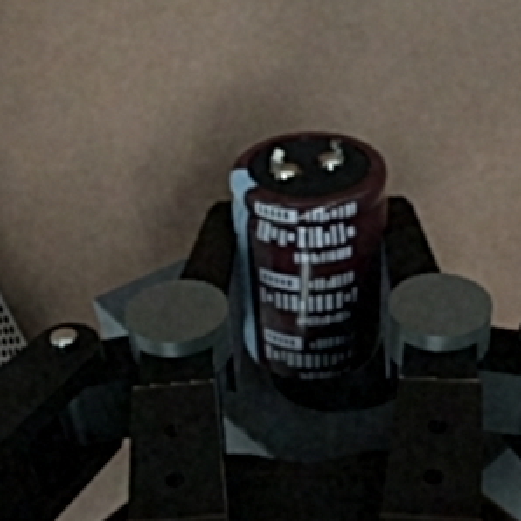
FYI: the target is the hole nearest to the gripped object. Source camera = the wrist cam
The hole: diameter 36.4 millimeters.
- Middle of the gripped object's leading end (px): [313, 336]
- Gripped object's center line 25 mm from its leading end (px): [311, 250]
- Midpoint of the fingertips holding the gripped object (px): [311, 240]
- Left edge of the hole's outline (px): [270, 372]
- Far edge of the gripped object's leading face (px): [309, 294]
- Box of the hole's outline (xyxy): [271, 316, 428, 411]
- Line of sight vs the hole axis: 53°
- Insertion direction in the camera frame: [0.16, 0.95, 0.27]
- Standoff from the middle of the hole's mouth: 4.8 mm
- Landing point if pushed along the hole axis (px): [316, 352]

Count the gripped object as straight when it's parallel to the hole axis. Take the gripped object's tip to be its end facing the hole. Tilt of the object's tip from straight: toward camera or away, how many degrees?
Away, 8°

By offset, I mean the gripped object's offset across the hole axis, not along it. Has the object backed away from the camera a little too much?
Yes

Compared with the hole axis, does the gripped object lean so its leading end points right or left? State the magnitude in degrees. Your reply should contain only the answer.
6° left

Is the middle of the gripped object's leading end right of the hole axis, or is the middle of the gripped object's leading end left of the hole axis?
Left
